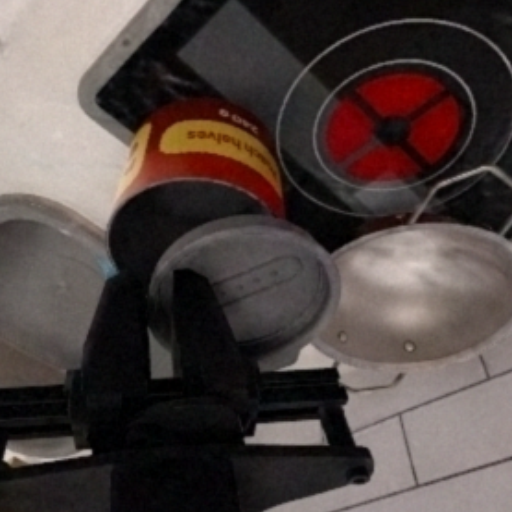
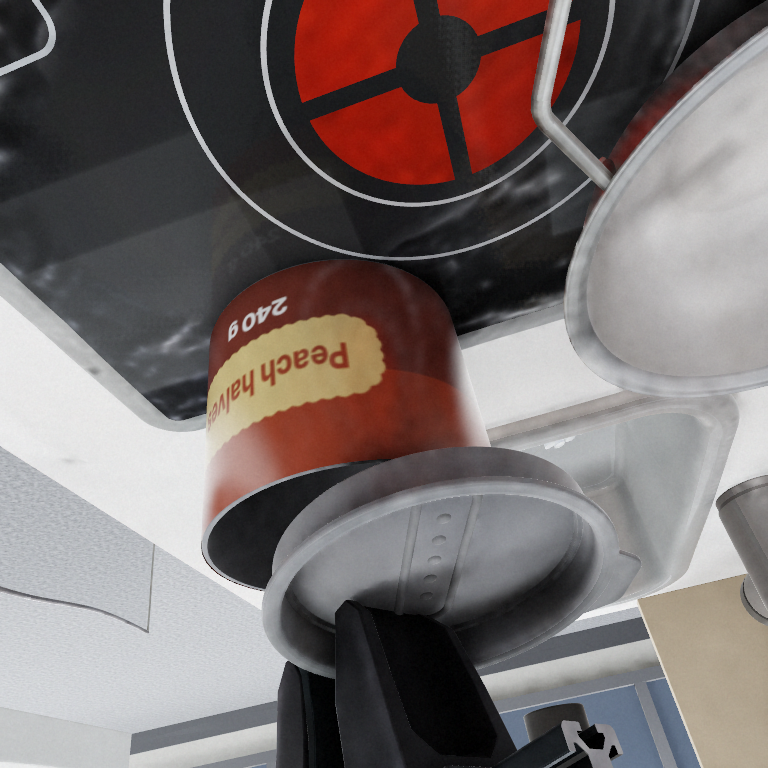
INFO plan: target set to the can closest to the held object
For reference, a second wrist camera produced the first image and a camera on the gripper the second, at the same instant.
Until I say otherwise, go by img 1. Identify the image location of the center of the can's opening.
[195, 250]
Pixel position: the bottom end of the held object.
[238, 284]
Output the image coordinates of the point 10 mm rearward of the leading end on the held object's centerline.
[243, 305]
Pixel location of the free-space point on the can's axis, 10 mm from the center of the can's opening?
[193, 270]
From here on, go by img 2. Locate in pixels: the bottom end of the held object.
[432, 553]
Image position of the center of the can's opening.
[359, 539]
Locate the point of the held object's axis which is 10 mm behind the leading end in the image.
[444, 599]
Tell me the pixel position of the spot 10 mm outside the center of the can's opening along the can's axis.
[365, 584]
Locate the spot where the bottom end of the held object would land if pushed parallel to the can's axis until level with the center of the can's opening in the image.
[423, 509]
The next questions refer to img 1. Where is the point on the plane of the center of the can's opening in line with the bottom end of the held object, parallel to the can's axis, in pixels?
[238, 265]
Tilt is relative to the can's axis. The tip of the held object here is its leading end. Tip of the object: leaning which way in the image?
Left
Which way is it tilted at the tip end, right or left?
left
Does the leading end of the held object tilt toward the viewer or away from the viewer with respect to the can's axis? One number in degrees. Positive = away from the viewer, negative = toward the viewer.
+5
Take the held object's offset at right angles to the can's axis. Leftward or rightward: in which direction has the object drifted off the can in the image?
Rightward
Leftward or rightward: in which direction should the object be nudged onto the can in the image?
Leftward
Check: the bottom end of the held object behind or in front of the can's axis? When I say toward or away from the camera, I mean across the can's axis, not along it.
behind
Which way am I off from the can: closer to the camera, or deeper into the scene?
Deeper into the scene.
